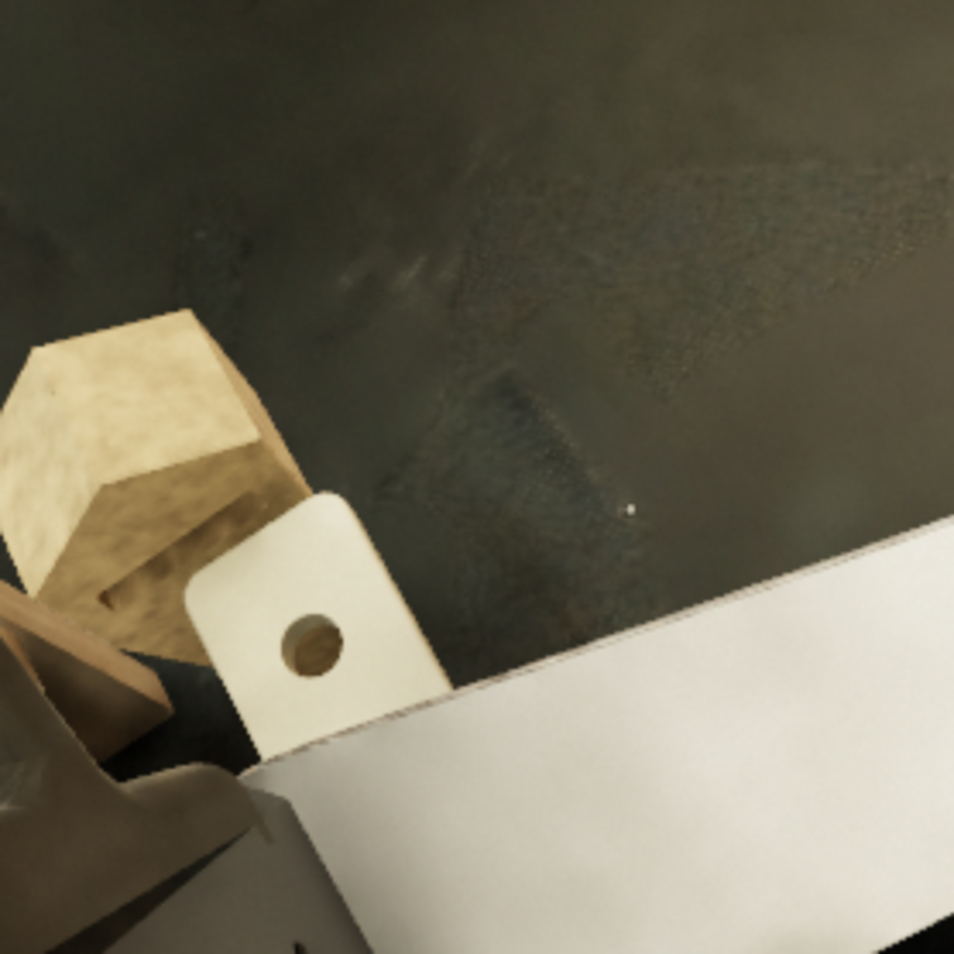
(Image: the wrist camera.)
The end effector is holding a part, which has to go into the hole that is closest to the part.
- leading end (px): [259, 538]
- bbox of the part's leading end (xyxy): [180, 483, 337, 590]
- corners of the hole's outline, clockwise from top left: [93, 598], [251, 488], [269, 507], [115, 612]
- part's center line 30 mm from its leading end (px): [342, 695]
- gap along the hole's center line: 4.7 mm
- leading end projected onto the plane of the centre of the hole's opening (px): [247, 516]
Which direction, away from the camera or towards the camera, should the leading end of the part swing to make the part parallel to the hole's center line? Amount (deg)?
away, 4 degrees
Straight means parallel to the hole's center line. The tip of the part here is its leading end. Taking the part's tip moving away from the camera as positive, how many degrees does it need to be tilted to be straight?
4°
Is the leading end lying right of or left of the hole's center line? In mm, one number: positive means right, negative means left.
+12.2
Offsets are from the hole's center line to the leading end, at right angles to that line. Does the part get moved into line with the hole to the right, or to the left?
left
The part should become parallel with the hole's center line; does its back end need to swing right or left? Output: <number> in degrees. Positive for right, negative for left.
0
